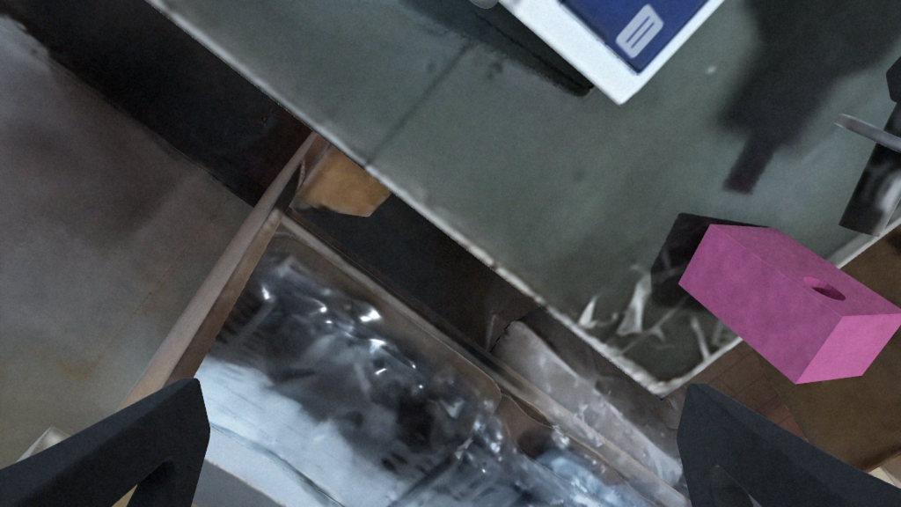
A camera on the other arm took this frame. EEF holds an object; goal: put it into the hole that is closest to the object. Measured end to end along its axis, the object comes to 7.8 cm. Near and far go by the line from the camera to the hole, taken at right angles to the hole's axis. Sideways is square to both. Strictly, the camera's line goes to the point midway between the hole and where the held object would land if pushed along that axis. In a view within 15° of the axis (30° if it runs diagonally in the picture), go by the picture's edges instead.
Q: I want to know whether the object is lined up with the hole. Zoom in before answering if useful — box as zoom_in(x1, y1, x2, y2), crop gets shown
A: zoom_in(641, 80, 901, 340)
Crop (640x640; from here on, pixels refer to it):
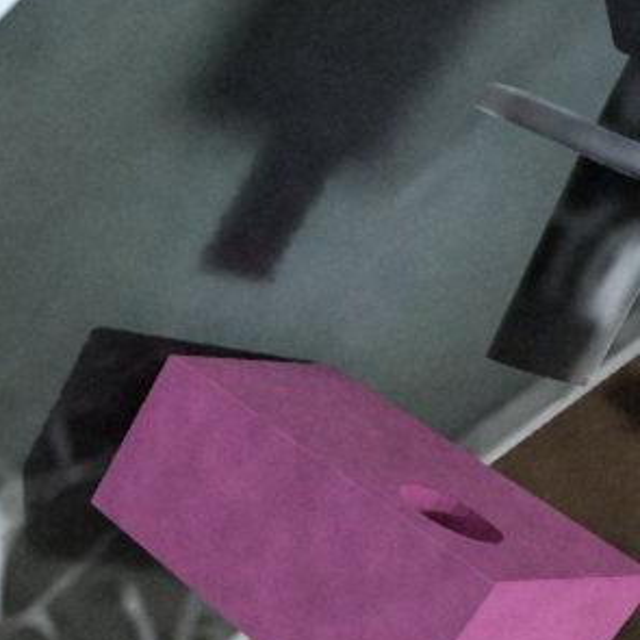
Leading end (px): (535, 372)
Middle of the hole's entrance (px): (451, 513)
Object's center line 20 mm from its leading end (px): (587, 263)
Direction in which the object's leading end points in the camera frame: [-0.25, 0.92, 0.31]

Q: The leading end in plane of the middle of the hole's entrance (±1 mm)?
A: No
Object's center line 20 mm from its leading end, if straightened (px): (603, 270)
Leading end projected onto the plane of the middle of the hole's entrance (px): (441, 511)

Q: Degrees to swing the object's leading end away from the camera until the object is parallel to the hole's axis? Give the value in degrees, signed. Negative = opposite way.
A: 7

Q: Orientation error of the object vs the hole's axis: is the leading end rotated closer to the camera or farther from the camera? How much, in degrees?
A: 7° closer

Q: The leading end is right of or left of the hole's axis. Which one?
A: Left

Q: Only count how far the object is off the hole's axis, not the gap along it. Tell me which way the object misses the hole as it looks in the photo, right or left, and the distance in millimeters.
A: Left, 1.6 millimeters

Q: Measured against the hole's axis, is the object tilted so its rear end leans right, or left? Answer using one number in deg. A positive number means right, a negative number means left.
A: -7

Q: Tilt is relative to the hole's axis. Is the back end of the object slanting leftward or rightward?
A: It slants leftward.

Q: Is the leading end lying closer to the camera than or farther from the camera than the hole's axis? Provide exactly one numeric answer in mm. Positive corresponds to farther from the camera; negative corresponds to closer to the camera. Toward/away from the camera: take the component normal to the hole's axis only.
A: -1.4

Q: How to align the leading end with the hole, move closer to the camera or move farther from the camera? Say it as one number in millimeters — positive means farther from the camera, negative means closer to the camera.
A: 1.4
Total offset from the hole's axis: 2.1 mm
